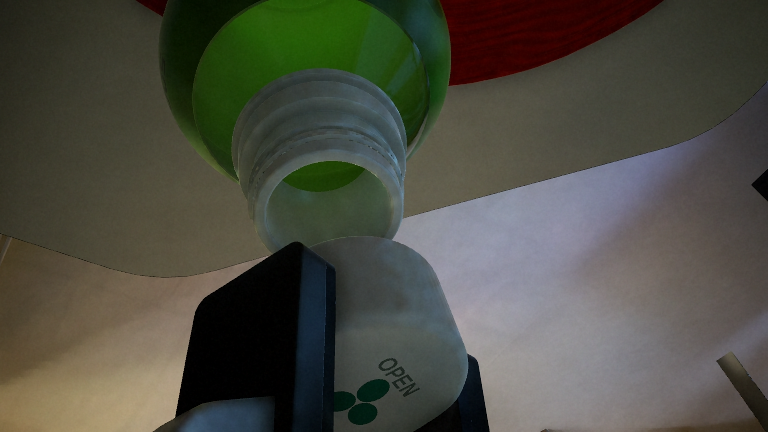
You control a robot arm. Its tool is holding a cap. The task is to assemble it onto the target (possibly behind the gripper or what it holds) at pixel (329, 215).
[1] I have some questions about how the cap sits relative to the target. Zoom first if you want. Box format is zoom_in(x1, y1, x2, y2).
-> zoom_in(100, 30, 480, 410)
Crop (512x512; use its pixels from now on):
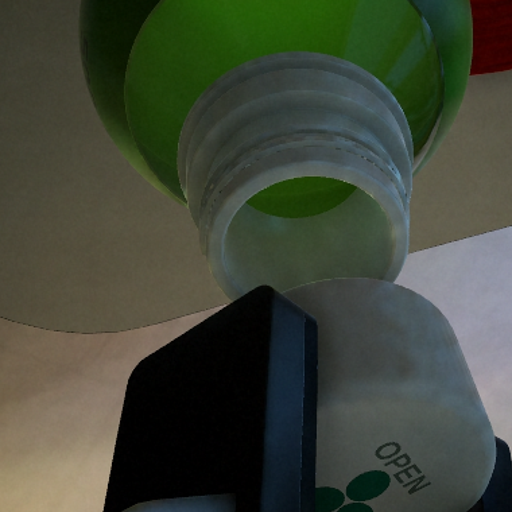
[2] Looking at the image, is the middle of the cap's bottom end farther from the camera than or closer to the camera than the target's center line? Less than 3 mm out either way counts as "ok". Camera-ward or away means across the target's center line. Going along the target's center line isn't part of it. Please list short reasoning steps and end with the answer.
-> Leading end at (332, 372), target at (309, 249)
Gap along the axis ≈ 12.4 mm
Pushed straight on, it lands at (322, 305)
Its miss has a component of 56.8 px farther from the camera
Scale that way ≈ 6.29 px/mm
Offset = 56.8 / 6.29 = 9.0 mm
Answer: farther
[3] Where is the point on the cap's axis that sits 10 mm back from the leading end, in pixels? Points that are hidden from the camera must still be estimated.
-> (348, 436)
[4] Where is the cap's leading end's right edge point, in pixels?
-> (456, 347)
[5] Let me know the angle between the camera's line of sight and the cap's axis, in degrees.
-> 46
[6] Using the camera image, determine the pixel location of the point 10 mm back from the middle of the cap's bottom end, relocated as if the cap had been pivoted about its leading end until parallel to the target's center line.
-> (342, 436)
